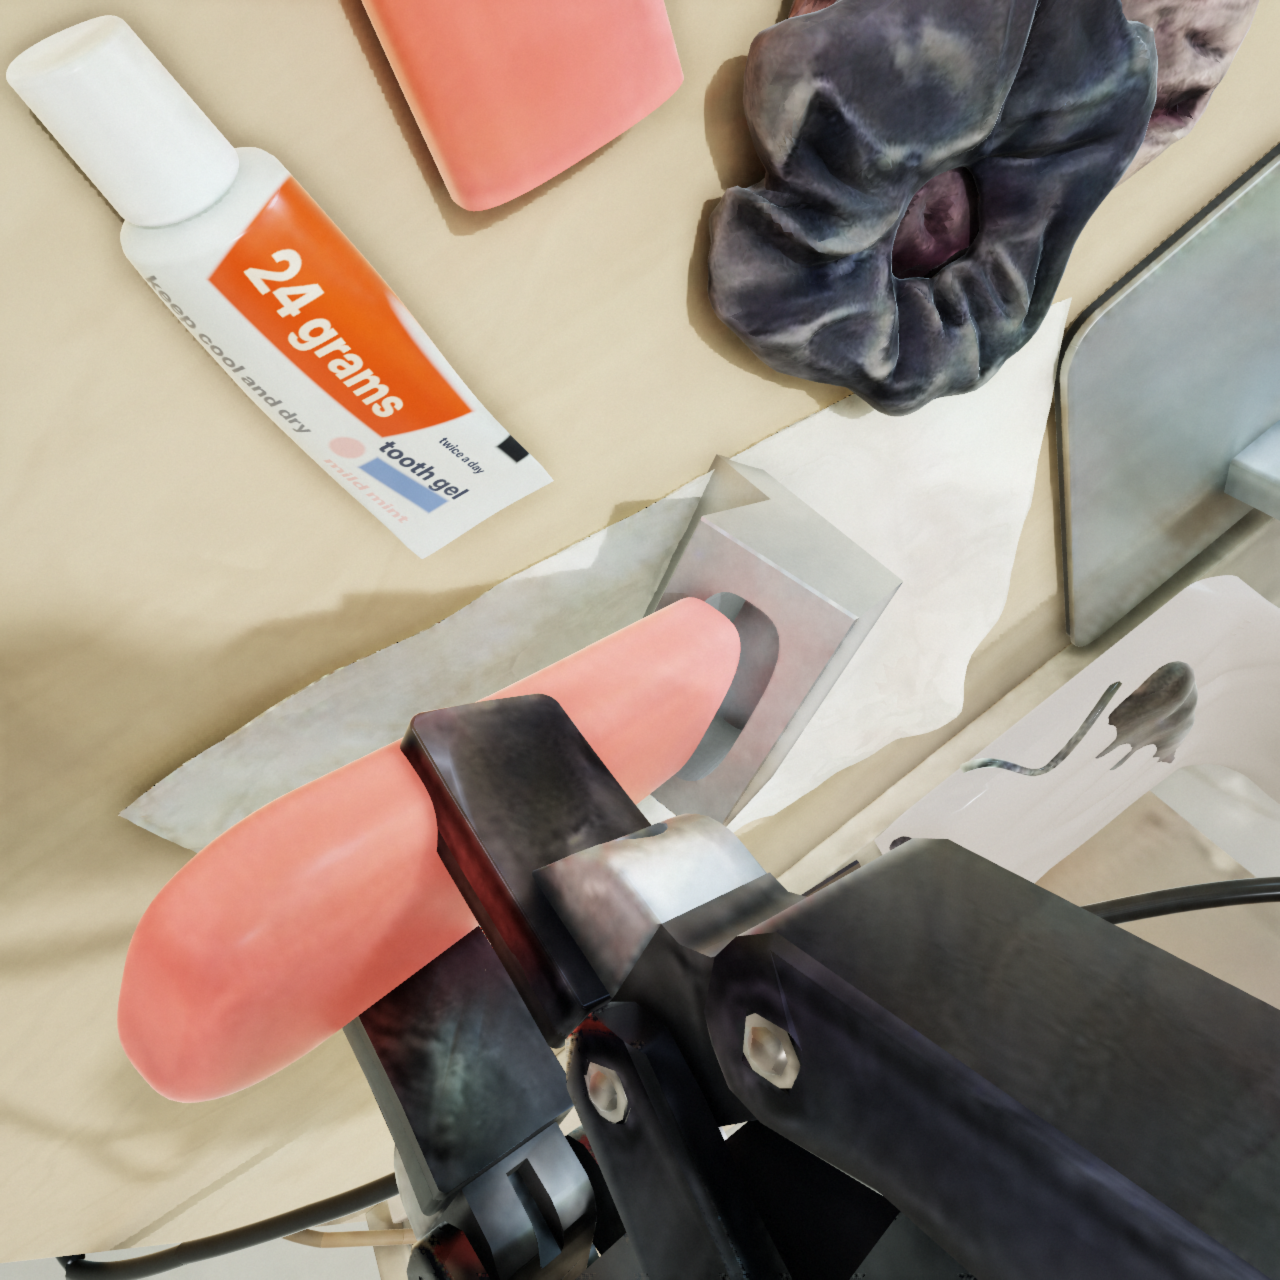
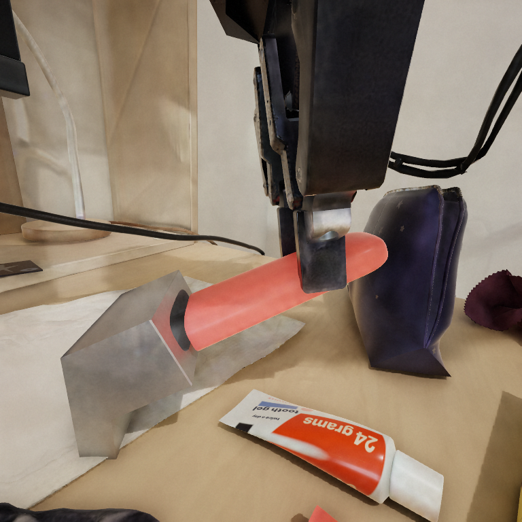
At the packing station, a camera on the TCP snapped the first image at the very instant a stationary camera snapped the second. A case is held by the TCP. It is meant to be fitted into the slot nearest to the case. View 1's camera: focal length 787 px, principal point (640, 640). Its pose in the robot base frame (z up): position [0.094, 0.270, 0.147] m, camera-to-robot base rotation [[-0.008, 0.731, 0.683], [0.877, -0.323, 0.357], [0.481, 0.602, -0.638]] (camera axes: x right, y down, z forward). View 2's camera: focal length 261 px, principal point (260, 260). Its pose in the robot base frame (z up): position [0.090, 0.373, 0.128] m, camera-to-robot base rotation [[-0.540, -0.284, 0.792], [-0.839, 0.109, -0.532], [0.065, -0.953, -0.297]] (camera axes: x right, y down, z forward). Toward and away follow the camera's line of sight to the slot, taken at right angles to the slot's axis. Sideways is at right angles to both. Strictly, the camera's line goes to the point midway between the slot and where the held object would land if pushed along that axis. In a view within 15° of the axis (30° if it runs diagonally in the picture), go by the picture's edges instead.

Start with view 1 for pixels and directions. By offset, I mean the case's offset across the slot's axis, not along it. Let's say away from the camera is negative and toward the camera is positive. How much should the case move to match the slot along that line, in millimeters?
+4.8 mm

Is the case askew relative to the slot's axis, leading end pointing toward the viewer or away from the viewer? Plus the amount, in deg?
0°

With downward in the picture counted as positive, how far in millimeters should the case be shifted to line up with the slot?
+3.5 mm

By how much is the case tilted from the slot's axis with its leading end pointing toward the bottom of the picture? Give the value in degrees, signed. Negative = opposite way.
0
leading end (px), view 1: (675, 692)
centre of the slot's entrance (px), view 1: (707, 691)
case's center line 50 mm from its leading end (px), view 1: (526, 789)
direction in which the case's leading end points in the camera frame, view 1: [0.49, -0.24, 0.84]
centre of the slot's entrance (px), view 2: (184, 316)
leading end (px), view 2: (194, 319)
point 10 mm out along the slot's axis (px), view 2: (201, 308)
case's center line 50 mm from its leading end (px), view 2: (279, 282)
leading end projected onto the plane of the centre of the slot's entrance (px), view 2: (189, 321)
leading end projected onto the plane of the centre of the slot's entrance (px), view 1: (681, 689)

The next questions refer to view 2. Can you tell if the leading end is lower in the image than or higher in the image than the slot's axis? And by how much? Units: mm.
lower, 3.4 mm

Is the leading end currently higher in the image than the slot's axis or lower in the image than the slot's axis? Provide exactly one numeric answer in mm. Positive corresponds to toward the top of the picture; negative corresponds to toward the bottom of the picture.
-3.4
